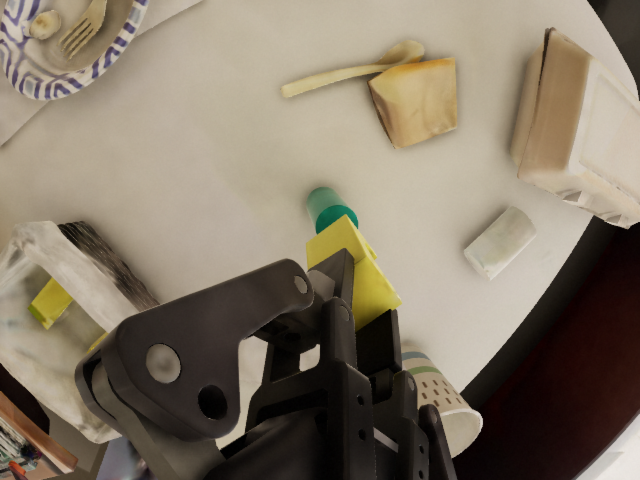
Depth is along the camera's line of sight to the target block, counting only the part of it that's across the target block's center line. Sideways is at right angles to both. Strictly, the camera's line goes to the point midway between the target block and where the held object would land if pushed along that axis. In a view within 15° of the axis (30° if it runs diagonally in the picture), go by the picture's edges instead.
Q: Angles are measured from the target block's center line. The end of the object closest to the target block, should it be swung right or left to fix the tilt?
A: It should be swung left.
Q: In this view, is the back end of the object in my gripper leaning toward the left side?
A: Yes
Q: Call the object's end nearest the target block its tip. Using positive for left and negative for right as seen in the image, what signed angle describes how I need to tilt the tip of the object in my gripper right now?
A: 4°
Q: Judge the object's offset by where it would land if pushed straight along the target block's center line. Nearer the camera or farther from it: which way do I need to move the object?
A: Nearer the camera.
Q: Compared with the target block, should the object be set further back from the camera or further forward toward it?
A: Further forward
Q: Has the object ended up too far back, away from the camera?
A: Yes
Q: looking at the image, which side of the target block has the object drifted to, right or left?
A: left
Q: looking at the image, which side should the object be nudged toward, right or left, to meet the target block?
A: right
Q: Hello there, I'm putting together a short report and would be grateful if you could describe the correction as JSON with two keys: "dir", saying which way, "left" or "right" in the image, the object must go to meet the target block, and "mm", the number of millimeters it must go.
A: {"dir": "right", "mm": 4.7}
